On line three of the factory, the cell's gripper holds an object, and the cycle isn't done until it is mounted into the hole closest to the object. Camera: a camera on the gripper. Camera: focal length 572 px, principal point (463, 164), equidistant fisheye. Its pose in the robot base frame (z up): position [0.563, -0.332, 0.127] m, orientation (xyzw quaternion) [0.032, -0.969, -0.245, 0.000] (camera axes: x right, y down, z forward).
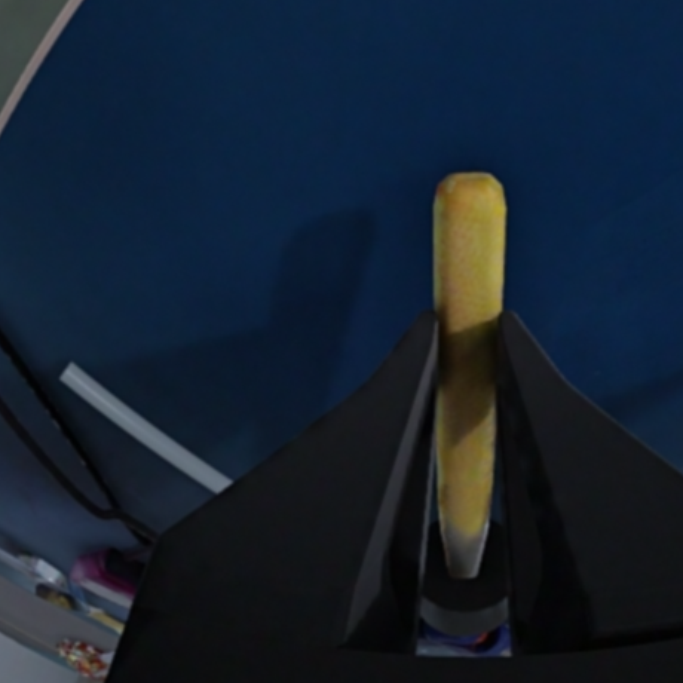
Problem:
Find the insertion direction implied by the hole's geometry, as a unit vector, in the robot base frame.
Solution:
[-0.06, 1.00, 0.00]
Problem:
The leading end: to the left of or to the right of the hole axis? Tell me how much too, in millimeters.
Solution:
left, 0.6 mm
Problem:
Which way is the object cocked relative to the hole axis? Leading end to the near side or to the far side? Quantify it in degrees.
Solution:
near side, 13°
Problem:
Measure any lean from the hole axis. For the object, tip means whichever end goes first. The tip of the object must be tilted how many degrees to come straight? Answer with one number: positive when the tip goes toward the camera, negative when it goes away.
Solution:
-13°
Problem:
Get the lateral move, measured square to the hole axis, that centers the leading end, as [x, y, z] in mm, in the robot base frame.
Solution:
[-0.6, 0.0, -4.6]
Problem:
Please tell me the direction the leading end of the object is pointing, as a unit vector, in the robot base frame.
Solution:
[-0.06, 0.97, 0.22]
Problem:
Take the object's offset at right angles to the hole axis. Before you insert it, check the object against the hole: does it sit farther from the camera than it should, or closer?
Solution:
Closer
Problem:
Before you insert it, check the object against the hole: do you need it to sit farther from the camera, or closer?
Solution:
Farther
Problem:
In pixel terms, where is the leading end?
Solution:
(463, 573)
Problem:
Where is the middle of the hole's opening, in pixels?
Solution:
(465, 561)
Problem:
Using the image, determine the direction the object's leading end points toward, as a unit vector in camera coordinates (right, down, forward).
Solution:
[-0.01, 0.96, 0.27]
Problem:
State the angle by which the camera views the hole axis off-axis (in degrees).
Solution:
22°
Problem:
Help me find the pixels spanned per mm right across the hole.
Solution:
3.5
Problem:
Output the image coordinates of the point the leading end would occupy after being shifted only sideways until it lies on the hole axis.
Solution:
(465, 559)
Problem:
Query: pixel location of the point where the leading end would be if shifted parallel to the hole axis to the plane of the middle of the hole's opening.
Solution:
(463, 574)
